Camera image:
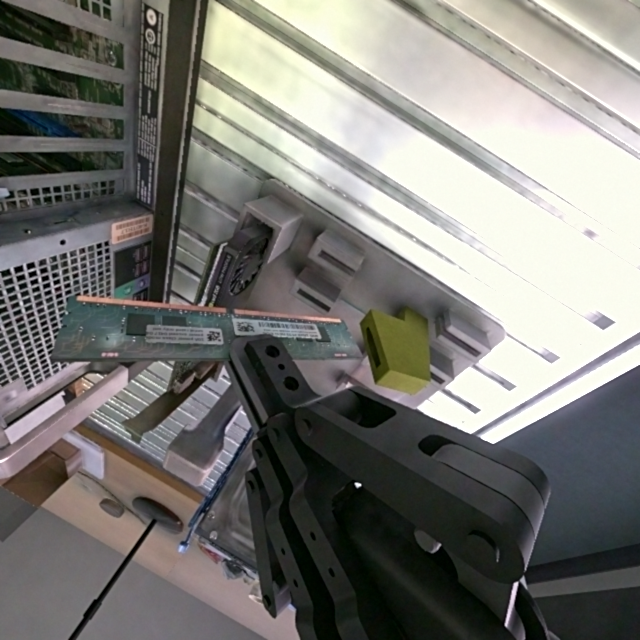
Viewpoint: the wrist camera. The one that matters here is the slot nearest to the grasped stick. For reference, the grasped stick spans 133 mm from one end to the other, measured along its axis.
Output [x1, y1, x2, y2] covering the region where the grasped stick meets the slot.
[170, 190, 440, 460]
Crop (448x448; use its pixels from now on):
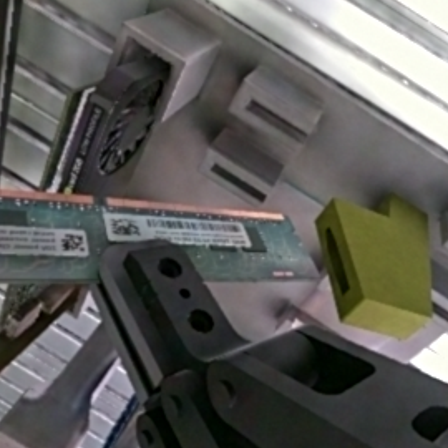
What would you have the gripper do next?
Swing the grasped stick's back end 12° toward the top of the picture and 13° further from the camera, pivoting on its leading end. Then push it straight in.
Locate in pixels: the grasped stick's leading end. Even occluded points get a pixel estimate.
(303, 246)
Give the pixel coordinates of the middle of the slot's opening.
(335, 258)
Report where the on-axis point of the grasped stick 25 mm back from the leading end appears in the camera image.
(246, 243)
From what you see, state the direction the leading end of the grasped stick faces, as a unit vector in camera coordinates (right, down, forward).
[0.83, 0.07, 0.55]
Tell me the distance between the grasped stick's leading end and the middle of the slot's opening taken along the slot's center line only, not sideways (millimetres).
15.1
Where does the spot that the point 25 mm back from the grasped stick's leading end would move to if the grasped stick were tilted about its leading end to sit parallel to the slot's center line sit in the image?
(242, 226)
